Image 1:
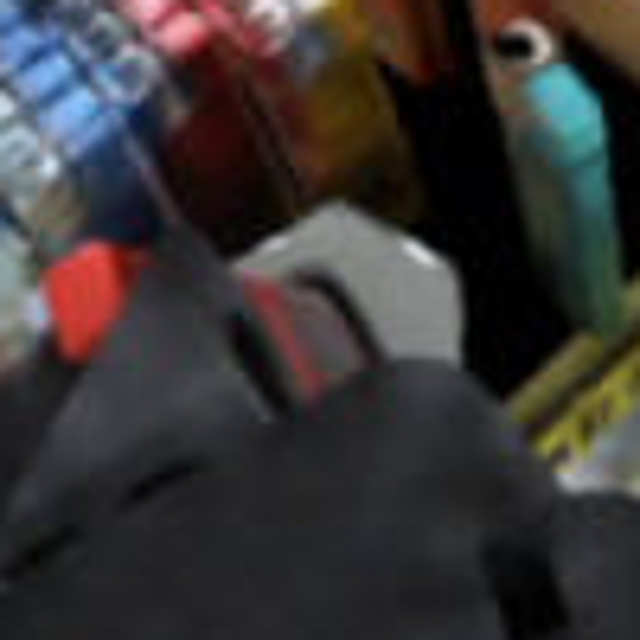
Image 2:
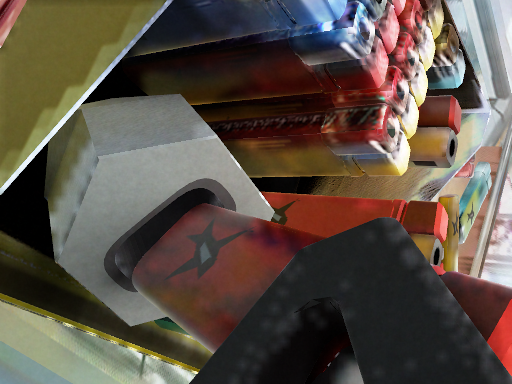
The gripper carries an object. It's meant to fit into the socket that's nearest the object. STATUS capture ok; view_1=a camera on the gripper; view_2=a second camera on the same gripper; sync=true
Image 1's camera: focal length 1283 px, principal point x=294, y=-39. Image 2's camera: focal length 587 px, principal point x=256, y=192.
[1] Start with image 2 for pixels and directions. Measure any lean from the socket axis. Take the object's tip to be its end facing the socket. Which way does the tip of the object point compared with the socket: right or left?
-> Left
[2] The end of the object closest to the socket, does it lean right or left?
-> It leans left.
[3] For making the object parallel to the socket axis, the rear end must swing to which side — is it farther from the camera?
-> yes
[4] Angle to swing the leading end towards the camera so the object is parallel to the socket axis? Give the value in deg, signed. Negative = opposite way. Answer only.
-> 13.7
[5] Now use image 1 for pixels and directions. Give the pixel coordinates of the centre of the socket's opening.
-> x=334, y=355
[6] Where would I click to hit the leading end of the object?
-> x=333, y=361
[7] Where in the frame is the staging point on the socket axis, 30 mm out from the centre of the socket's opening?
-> x=327, y=387
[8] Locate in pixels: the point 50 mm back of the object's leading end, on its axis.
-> x=210, y=353
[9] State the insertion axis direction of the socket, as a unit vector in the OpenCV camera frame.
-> [0.07, 0.14, 0.99]
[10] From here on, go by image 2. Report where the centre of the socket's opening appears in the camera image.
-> x=171, y=236
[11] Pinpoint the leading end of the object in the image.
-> x=176, y=249
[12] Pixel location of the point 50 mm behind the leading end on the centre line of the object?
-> x=309, y=317
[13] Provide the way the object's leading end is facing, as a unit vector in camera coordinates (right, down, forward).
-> [-0.48, -0.10, 0.87]
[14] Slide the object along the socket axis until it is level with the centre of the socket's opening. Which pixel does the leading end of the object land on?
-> x=170, y=236
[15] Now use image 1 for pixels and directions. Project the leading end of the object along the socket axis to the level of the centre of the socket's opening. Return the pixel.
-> x=335, y=356
